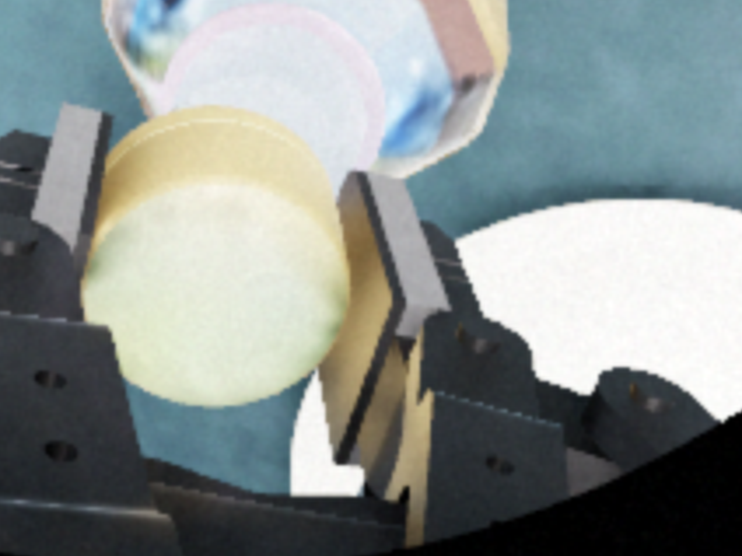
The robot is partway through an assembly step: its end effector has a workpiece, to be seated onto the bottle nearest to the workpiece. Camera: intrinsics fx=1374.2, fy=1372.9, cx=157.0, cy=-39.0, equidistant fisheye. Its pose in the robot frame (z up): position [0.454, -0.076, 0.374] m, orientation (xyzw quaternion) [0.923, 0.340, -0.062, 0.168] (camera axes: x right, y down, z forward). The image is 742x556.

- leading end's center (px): [211, 217]
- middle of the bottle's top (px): [250, 167]
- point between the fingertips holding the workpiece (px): [214, 228]
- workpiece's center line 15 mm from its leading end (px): [213, 274]
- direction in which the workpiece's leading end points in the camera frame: [0.02, -0.29, 0.96]
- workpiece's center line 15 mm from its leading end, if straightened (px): [187, 272]
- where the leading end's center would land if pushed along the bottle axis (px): [229, 178]
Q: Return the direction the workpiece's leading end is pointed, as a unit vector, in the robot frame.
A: [-0.17, -0.12, -0.98]
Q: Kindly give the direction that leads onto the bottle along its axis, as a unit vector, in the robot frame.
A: [0.00, 0.00, -1.00]
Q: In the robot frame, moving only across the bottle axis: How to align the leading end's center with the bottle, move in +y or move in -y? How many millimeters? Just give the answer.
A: 3.4 mm +y
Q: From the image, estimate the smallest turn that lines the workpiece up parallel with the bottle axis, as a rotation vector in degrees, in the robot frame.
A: [7, -10, 0]
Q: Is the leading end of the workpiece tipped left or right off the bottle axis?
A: left
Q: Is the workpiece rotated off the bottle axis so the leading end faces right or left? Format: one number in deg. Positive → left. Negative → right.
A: +12
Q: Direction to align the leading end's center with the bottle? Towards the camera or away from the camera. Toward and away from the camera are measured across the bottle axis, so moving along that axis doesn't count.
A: towards
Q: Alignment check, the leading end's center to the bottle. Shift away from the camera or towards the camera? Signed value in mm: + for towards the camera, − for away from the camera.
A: +2.8
